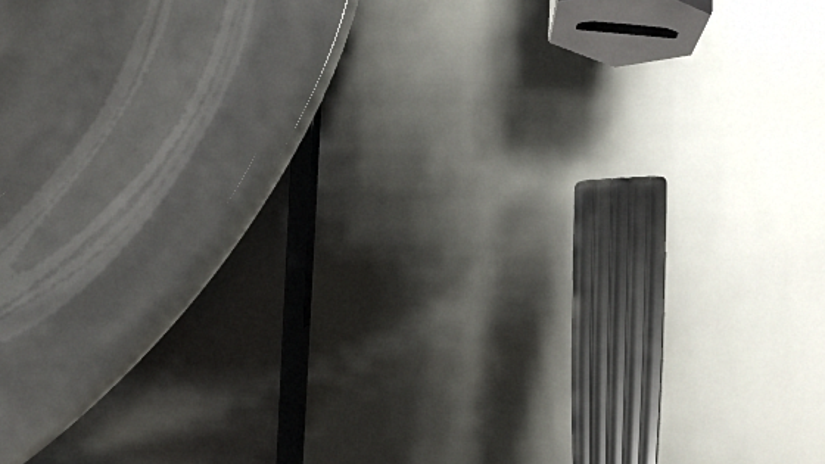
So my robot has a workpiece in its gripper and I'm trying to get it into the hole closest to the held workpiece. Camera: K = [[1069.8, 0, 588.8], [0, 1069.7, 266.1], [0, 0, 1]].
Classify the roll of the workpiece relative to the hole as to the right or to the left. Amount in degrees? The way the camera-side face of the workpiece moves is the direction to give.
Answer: left, 19 deg
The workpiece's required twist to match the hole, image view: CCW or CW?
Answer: CW
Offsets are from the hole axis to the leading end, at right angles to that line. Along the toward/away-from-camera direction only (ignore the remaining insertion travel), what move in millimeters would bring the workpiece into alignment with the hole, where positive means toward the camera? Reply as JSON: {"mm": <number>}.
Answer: {"mm": 6}
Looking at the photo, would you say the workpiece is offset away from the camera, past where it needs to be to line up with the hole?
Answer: Yes
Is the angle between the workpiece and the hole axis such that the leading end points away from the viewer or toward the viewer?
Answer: away
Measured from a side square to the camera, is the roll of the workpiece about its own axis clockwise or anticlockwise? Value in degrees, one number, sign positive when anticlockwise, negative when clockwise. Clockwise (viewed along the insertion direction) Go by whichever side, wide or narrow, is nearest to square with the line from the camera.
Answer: 11
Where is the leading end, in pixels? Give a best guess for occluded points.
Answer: (620, 178)
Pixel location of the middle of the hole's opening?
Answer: (627, 29)
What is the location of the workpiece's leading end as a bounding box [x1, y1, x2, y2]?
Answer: [576, 174, 666, 182]
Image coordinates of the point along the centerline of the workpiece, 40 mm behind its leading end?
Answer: (615, 440)
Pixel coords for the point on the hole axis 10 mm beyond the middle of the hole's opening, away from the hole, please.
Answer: (626, 89)
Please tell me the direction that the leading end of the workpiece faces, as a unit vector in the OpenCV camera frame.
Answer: [0.03, -0.95, 0.31]
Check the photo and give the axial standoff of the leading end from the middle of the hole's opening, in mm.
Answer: 22 mm
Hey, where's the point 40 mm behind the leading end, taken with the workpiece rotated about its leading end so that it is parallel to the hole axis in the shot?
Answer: (614, 442)
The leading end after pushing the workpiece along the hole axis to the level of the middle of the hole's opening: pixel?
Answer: (623, 48)
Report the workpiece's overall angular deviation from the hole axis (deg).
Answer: 2 deg
